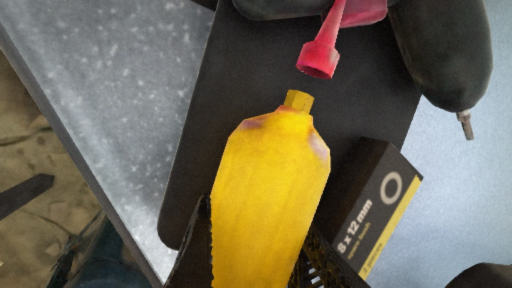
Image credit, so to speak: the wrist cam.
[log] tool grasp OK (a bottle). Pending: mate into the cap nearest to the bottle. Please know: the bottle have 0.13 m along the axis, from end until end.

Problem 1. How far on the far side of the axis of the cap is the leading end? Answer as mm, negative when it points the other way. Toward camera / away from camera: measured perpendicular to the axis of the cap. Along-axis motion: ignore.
+1.9

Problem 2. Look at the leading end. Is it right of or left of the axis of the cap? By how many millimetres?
left, 1.5 mm

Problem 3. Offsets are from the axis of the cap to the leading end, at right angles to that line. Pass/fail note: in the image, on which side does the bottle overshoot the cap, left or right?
Left

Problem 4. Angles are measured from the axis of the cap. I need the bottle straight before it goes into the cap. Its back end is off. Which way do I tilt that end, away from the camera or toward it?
Away from the camera.

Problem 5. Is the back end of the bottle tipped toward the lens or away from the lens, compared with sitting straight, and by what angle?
Toward the lens, 6.8°

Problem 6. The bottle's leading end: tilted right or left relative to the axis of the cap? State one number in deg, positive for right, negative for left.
-3.0
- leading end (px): (300, 95)
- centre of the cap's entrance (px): (313, 71)
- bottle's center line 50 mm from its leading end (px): (270, 181)
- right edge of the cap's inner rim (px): (328, 77)
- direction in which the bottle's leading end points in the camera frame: [0.33, -0.94, -0.03]
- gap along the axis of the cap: 13.1 mm
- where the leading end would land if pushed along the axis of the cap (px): (310, 71)
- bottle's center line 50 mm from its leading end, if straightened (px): (267, 177)
